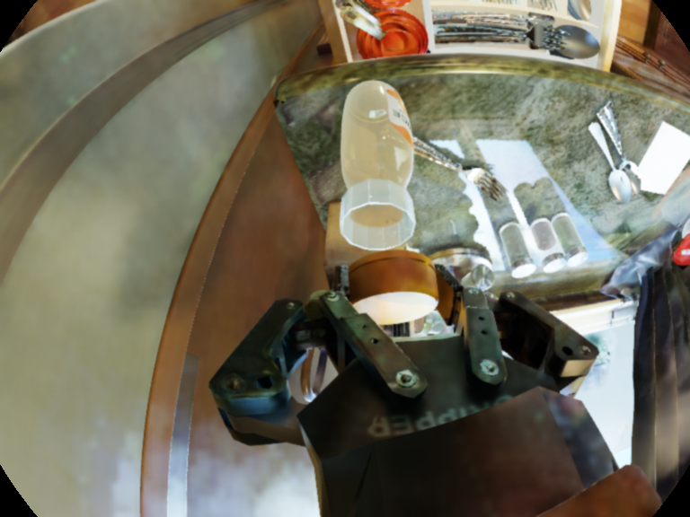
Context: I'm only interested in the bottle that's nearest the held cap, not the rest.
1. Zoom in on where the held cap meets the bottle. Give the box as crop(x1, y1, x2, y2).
crop(310, 180, 480, 350)
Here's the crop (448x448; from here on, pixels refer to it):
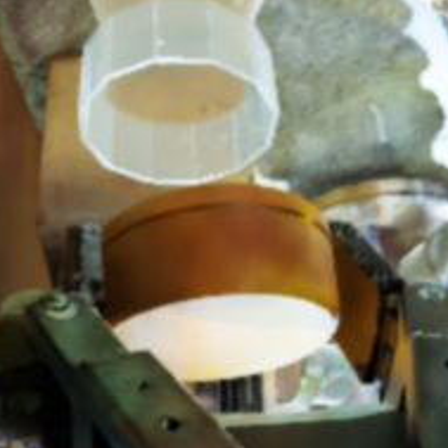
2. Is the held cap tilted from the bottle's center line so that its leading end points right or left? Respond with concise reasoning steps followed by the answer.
Leading end at (211, 246)
20 mm back along its center line: (219, 327)
If it were straight, that would be at (214, 327)
The difference has a component of 4.8 px right
At about 4.65 px/mm, that's 4.8 / 4.65 = 1.0 mm
Its rear end leans asin(1.0 / 20) = 3° that way, so its leading end points left
Answer: left
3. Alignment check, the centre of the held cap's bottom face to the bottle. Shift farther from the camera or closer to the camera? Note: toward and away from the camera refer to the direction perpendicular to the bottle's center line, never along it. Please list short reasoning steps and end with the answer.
Leading end at (211, 246), bottle at (178, 127)
Gap along the axis ≈ 26.7 mm
Pushed straight on, it lands at (206, 152)
Its miss has a component of 26.0 px farther from the camera
Scale that way ≈ 2.55 px/mm
Offset = 26.0 / 2.55 = 10.2 mm
Answer: closer
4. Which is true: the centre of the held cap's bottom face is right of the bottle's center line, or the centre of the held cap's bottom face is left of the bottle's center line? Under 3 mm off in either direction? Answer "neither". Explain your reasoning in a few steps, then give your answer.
Leading end at (211, 246), bottle at (178, 127)
Gap along the axis ≈ 26.7 mm
Pushed straight on, it lands at (206, 152)
Its miss has a component of 26.9 px right
Scale that way ≈ 4.13 px/mm
Offset = 26.9 / 4.13 = 6.5 mm
Answer: right
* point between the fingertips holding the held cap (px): (206, 254)
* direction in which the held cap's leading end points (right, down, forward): [-0.01, -0.84, 0.54]
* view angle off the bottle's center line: 51°
